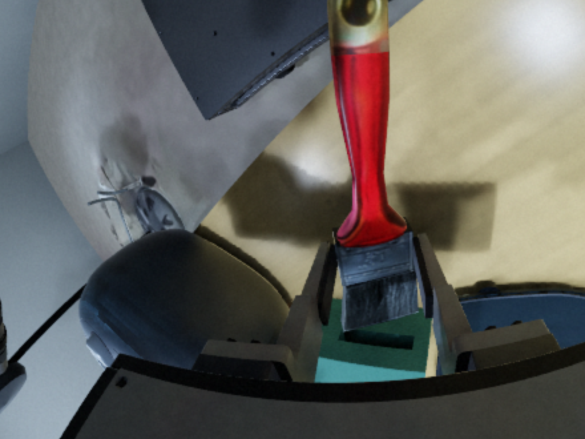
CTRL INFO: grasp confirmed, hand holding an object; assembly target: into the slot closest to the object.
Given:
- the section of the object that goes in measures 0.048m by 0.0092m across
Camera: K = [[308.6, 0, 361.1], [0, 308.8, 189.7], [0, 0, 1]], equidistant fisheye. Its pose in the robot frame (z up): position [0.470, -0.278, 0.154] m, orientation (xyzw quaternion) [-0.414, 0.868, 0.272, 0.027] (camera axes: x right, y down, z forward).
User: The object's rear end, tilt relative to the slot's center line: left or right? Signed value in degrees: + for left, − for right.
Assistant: +1
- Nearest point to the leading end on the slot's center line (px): (374,317)

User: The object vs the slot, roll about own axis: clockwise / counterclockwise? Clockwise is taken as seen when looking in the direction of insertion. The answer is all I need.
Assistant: Counterclockwise

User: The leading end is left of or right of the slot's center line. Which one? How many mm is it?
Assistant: Right, 3.6 mm

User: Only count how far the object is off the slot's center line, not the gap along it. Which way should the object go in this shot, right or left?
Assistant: It should go left.
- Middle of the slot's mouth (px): (376,338)
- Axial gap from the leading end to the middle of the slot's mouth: 23.3 mm
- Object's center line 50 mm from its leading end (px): (374,262)

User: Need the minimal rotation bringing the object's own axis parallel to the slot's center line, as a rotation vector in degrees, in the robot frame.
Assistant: [3, 4, 1]
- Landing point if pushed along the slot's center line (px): (381,338)

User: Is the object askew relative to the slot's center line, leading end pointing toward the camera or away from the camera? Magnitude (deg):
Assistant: Away, 5 degrees

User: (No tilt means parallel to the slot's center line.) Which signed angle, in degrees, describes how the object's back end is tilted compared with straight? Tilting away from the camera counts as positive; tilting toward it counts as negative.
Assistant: -5°
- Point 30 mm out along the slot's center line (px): (373,310)

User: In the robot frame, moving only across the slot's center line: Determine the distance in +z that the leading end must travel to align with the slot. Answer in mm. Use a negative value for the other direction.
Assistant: +1.0

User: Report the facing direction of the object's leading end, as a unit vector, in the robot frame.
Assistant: [-0.77, 0.63, -0.09]
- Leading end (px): (379,317)
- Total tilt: 6 degrees
